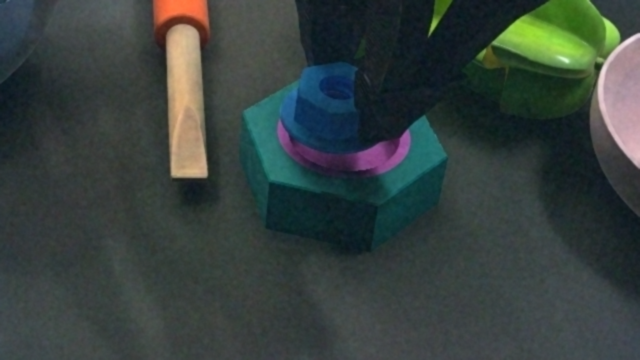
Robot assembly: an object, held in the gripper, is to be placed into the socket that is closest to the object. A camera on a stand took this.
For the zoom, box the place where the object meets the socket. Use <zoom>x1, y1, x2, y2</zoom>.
<zoom>220, 10, 480, 270</zoom>
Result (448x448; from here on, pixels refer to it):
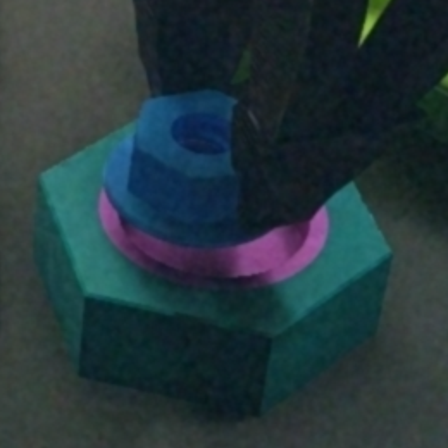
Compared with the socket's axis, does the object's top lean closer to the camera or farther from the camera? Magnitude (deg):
1° farther
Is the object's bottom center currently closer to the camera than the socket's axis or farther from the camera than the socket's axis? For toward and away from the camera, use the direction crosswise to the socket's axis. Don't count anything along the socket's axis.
closer
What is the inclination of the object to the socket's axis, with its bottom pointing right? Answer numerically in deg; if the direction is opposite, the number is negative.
-1
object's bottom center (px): [196, 189]
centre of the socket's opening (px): [213, 212]
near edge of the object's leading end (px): [188, 250]
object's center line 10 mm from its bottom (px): [203, 146]
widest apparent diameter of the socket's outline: 193 px
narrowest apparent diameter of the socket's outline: 123 px
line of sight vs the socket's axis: 50°
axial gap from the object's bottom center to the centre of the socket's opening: 7.1 mm
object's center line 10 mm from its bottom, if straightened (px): [202, 146]
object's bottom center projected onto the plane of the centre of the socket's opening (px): [193, 219]
